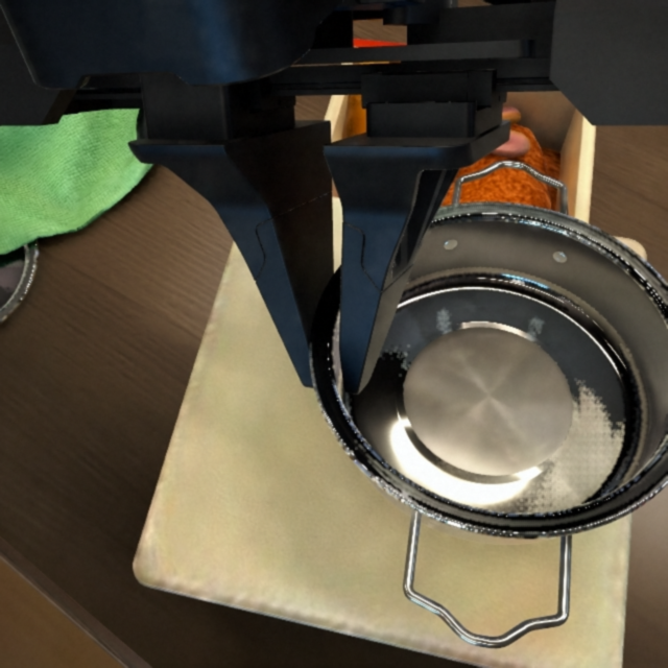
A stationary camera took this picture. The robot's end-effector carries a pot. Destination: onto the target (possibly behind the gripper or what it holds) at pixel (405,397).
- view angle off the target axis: 18.0°
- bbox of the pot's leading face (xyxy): [342, 282, 636, 542]
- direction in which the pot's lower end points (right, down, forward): [0.04, 0.54, 0.84]

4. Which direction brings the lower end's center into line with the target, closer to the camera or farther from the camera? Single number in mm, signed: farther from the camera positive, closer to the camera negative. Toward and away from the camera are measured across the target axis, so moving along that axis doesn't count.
2
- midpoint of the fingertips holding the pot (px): (341, 384)

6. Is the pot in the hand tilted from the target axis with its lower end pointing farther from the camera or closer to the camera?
closer

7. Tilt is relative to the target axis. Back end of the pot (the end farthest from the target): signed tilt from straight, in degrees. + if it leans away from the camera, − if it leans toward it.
9.9°
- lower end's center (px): (486, 397)
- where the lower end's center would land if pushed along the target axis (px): (477, 420)
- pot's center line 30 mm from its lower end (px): (502, 343)
